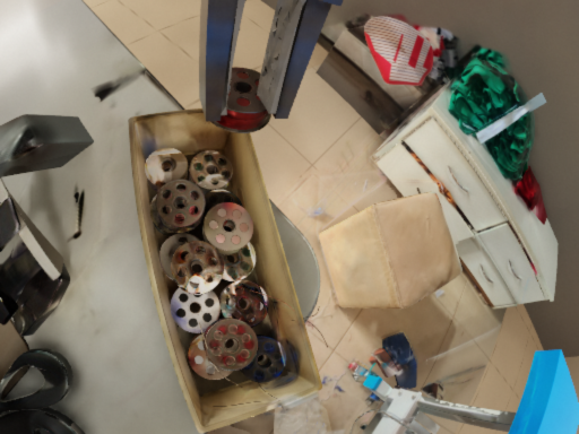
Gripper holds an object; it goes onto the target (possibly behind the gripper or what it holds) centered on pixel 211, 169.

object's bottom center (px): [237, 109]
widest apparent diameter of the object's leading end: 67 px
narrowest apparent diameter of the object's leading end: 45 px
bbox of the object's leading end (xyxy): [203, 88, 270, 134]
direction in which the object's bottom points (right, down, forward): [-0.31, 0.43, 0.85]
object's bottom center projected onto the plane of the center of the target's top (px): [216, 177]
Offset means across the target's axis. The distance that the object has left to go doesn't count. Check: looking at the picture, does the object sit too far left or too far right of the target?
Too far right
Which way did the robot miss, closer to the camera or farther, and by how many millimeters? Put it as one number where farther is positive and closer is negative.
-4.5 mm
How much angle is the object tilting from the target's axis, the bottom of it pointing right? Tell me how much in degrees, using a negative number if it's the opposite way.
3
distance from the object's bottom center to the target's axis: 6.3 mm
